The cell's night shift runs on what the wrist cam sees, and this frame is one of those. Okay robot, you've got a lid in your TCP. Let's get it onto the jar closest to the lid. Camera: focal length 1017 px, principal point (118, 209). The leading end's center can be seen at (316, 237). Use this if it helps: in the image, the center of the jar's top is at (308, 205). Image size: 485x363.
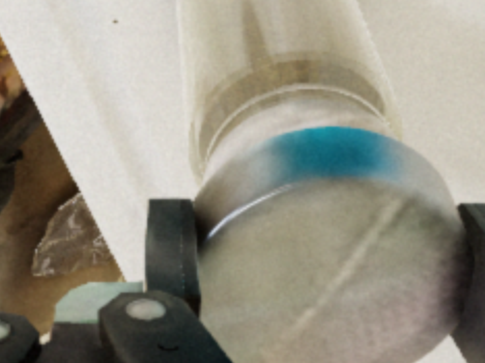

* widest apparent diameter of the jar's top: 212 px
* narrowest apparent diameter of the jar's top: 166 px
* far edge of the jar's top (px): (326, 282)
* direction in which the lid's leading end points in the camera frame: [0.02, -0.61, 0.79]
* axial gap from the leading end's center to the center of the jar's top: 18.0 mm
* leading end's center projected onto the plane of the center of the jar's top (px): (302, 176)
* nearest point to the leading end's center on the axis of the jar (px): (322, 267)

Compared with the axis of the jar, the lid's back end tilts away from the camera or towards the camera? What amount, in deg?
away, 1°

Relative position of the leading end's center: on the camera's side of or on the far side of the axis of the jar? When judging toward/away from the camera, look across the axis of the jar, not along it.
camera's side

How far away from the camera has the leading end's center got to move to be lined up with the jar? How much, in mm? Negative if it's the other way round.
6.6
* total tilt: 1°
